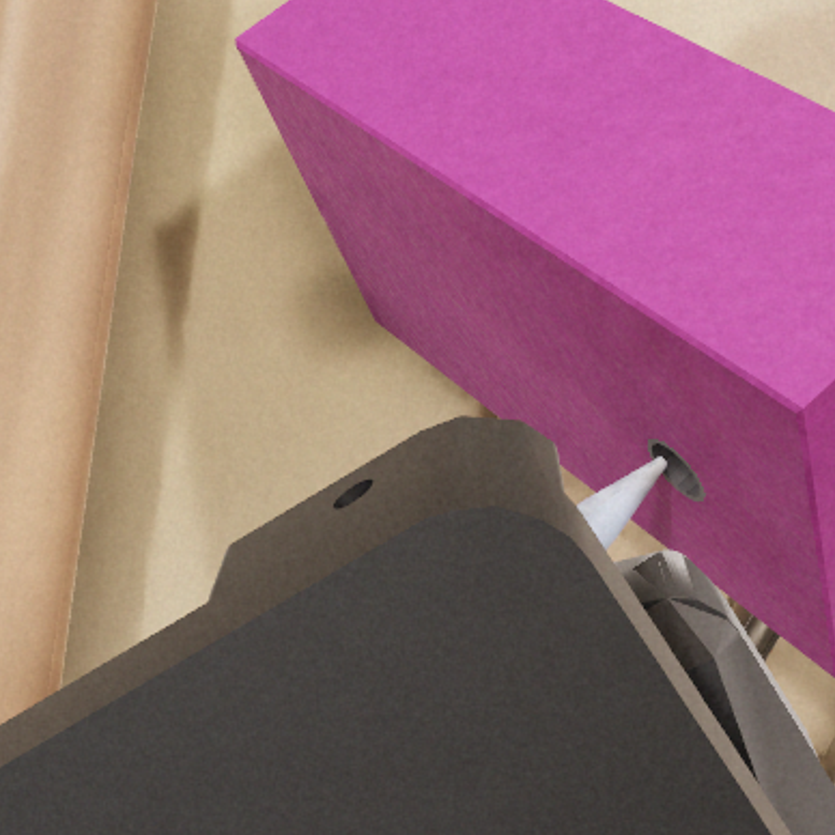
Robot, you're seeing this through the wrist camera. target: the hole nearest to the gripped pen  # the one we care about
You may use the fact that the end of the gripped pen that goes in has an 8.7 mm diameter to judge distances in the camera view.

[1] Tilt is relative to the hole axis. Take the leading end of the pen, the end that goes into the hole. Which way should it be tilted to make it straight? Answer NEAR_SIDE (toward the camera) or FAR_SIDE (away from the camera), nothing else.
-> NEAR_SIDE
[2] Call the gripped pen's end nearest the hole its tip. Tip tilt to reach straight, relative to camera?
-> 7° toward the camera.
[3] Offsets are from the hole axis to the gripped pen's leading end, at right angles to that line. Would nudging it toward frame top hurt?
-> Yes
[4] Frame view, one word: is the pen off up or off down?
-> up
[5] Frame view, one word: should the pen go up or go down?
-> down
